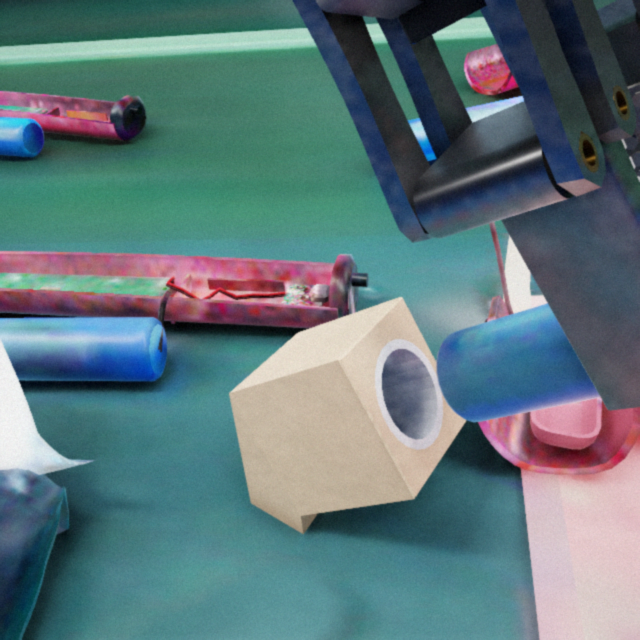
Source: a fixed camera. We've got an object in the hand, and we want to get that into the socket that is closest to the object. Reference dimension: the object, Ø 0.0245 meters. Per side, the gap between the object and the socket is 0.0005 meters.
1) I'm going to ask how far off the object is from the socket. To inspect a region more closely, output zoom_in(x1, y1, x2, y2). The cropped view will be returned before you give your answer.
zoom_in(350, 290, 610, 550)
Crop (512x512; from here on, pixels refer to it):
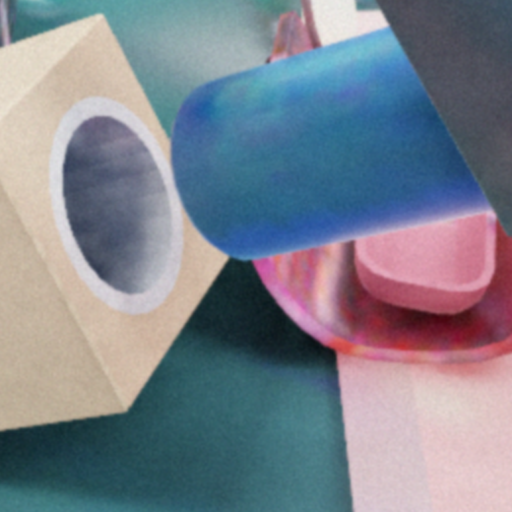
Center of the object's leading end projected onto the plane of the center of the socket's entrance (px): (127, 196)
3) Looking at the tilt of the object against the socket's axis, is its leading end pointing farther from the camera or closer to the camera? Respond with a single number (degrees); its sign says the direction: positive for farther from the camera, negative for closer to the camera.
+5
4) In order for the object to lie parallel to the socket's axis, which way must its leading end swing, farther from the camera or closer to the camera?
Closer
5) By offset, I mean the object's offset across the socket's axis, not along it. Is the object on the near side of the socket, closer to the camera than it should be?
No
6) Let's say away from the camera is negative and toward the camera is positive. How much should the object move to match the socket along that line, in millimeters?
+2.4 mm
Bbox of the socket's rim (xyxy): [62, 115, 172, 294]
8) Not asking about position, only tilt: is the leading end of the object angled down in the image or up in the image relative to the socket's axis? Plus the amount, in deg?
0°
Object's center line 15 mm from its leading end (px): (312, 149)
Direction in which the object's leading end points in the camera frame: [-0.67, 0.25, 0.69]
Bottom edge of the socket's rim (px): (142, 293)
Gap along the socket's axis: 15.6 mm
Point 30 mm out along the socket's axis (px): (306, 156)
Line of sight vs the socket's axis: 56°
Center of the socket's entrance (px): (119, 203)
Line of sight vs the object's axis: 54°
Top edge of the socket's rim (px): (96, 115)
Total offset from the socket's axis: 2.5 mm
